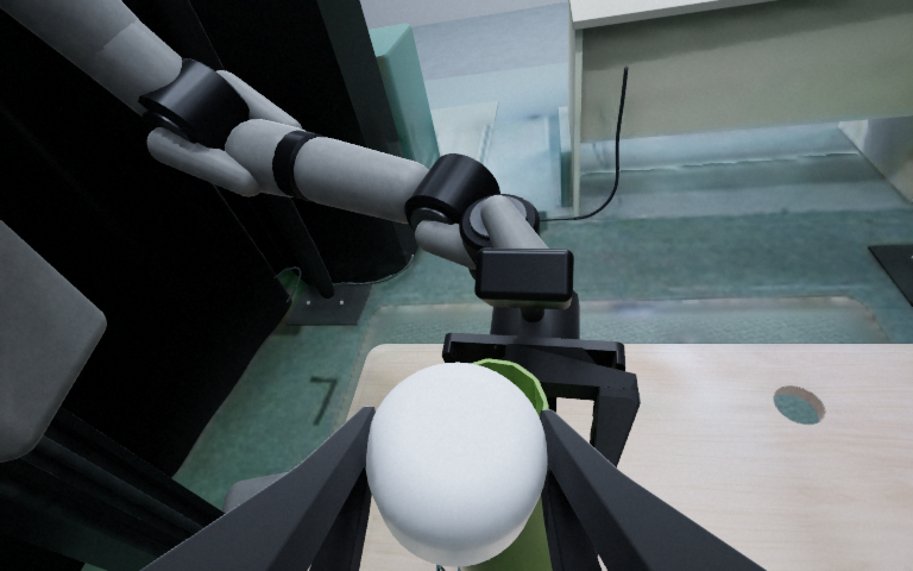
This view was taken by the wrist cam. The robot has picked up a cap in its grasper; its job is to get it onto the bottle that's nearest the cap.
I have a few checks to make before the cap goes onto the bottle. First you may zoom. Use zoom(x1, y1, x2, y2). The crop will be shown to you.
zoom(310, 271, 610, 571)
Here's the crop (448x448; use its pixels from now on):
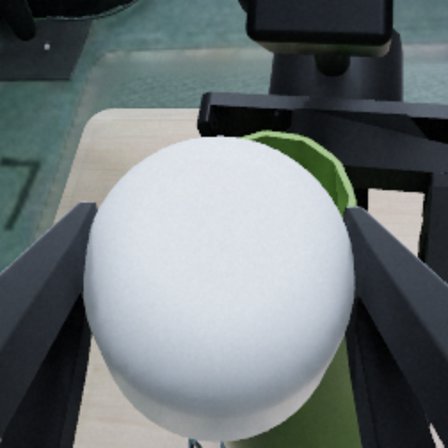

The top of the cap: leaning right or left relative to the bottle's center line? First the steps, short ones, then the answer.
Leading end at (217, 303)
30 mm back along its center line: (221, 237)
If it were straight, that would be at (182, 222)
The difference has a component of 33.6 px right
At about 6.75 px/mm, that's 33.6 / 6.75 = 5.0 mm
Its top leans asin(5.0 / 30) = 10° that way, so its leading end points left
Final answer: right

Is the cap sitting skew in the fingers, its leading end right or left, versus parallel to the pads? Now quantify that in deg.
left, 1°

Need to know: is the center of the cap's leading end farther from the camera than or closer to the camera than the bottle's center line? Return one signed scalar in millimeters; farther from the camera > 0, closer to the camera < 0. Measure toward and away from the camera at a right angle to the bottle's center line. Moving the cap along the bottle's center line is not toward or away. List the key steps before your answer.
Leading end at (217, 303), bottle at (266, 202)
Gap along the axis ≈ 8.6 mm
Pushed straight on, it lands at (225, 321)
Its miss has a component of 98.7 px closer to the camera
Scale that way ≈ 4.68 px/mm
Offset = 98.7 / 4.68 = 21.1 mm
Final answer: -21.1

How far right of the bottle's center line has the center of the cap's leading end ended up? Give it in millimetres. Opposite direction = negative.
-15.2

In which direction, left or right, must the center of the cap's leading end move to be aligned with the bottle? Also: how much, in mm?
right, 15.2 mm

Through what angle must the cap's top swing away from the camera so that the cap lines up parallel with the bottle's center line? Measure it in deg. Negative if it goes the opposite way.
8

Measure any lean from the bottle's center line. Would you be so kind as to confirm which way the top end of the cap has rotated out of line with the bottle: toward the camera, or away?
Toward

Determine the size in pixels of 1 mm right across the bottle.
4.7

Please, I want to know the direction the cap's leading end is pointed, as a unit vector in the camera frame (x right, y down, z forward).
[-0.02, 0.64, 0.77]
